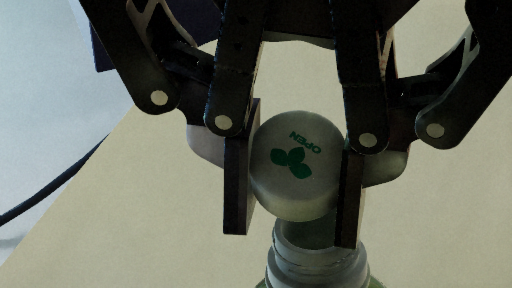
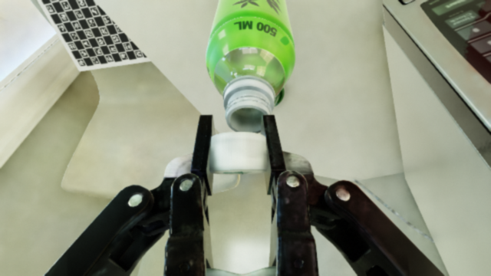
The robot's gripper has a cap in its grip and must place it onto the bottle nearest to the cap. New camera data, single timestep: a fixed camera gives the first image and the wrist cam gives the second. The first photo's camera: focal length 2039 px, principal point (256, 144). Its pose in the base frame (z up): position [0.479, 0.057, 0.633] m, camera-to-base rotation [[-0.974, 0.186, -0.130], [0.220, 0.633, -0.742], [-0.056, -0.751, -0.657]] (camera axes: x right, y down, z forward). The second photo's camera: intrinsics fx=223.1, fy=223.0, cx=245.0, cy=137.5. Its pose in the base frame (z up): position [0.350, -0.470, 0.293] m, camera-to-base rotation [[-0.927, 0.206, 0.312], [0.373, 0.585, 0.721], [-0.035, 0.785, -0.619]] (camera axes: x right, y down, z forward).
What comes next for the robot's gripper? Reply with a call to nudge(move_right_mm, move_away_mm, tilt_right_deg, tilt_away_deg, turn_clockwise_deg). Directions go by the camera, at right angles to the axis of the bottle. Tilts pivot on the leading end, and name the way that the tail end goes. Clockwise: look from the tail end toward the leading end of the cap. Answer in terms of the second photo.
nudge(4.9, 3.7, -4, -25, 0)
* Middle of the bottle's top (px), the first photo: (315, 225)
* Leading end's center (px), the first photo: (299, 177)
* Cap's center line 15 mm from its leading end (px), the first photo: (297, 157)
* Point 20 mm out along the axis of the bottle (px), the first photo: (313, 176)
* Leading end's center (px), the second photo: (238, 138)
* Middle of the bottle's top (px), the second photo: (248, 121)
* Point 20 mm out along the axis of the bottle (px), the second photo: (247, 149)
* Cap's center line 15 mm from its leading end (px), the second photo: (238, 167)
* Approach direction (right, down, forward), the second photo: [0.03, -0.78, 0.62]
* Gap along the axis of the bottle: 16 mm
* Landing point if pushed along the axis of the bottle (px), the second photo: (239, 116)
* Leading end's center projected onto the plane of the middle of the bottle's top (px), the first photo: (302, 215)
